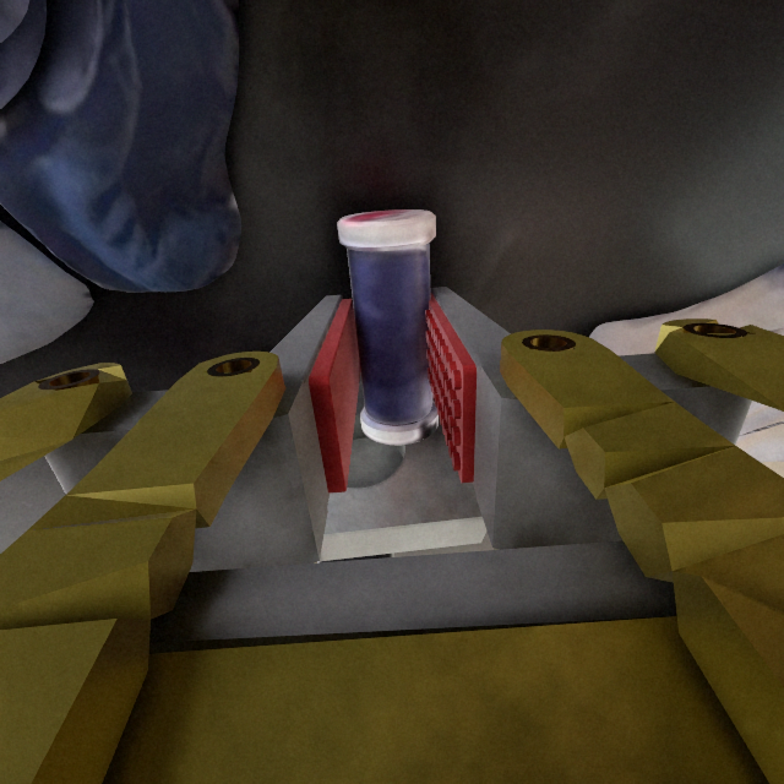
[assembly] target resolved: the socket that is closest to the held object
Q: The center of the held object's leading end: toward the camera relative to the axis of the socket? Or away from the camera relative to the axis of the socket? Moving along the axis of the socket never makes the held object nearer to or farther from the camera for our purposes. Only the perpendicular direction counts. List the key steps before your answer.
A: Leading end at (400, 424), socket at (359, 448)
Gap along the axis ≈ 4.4 mm
Pushed straight in, it lands at (400, 432)
Its miss has a component of 10.6 px away from the camera
Scale that way ≈ 2.84 px/mm
Offset = 10.6 / 2.84 = 3.7 mm
Answer: Away

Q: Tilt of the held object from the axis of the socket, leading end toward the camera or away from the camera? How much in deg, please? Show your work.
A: If it were straight, the held object would be seen about 32° from end-on
It's seen about 53° from end-on
Its rear end leans 53 - 32 = 21° away from the camera, so its leading end points toward the camera
Answer: 21 degrees toward

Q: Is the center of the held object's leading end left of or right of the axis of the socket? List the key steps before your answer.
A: Leading end at (400, 424), socket at (359, 448)
Gap along the axis ≈ 4.4 mm
Pushed straight in, it lands at (400, 432)
Its miss has a component of 42.3 px right
Scale that way ≈ 3.26 px/mm
Offset = 42.3 / 3.26 = 13.0 mm
Answer: Right

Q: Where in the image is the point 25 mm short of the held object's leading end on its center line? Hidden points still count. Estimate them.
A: (395, 349)

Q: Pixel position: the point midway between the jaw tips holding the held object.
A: (389, 335)

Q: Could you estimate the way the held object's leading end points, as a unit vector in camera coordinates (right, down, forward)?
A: [0.06, 0.85, 0.53]

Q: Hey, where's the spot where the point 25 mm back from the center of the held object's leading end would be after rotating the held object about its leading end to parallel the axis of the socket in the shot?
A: (397, 371)
